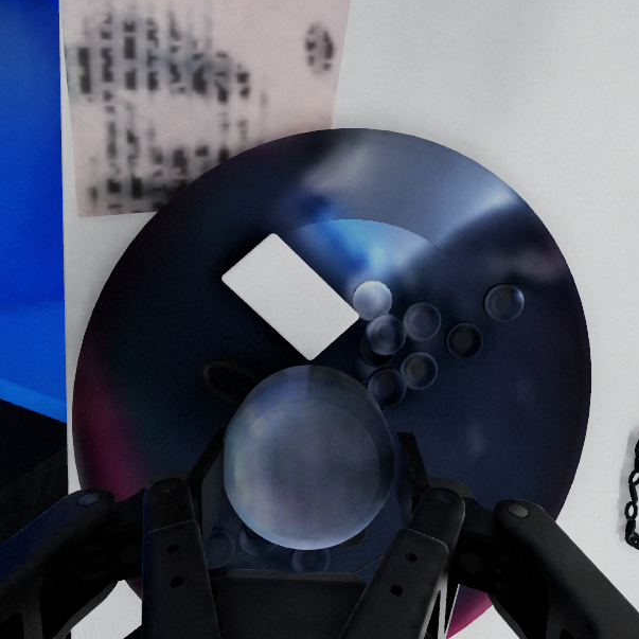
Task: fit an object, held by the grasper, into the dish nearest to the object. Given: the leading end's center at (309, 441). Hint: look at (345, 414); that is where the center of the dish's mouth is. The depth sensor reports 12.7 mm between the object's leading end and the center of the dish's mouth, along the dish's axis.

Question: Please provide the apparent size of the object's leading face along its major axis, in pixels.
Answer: 156
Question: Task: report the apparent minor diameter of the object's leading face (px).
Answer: 149
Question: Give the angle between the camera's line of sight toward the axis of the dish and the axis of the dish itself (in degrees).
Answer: 21
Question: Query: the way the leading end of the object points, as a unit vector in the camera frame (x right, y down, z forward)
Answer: [0.00, -0.06, 1.00]
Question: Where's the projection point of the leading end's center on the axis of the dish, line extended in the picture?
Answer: (347, 425)
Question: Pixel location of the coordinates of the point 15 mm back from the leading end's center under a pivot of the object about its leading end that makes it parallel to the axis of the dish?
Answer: (309, 458)
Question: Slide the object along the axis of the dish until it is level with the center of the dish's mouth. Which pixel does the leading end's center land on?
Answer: (310, 429)
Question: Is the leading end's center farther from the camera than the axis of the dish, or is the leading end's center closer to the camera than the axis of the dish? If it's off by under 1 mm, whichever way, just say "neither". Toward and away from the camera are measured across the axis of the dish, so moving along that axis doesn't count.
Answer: farther
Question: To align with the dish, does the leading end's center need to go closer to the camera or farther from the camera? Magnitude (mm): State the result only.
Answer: 5.0 mm closer
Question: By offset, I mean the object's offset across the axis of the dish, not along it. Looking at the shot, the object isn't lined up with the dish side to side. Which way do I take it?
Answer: Right
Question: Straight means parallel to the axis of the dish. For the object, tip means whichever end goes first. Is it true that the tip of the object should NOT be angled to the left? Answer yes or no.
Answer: no
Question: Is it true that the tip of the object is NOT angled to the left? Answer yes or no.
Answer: yes
